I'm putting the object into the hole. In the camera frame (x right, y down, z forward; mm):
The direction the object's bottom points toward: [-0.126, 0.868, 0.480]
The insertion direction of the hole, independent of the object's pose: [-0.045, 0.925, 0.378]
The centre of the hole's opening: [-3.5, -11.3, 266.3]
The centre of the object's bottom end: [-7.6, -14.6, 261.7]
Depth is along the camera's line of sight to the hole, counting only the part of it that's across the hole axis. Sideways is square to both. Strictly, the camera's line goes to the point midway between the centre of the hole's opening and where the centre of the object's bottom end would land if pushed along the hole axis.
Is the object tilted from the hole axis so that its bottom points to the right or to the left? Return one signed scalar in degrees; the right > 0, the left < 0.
-4.7
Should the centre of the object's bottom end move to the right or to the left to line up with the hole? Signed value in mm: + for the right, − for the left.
4.3
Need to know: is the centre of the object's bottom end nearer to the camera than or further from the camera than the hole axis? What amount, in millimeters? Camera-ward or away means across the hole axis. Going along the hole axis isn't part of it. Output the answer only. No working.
Nearer, 3.0 mm
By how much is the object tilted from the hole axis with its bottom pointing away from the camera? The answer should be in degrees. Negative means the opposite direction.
6.7
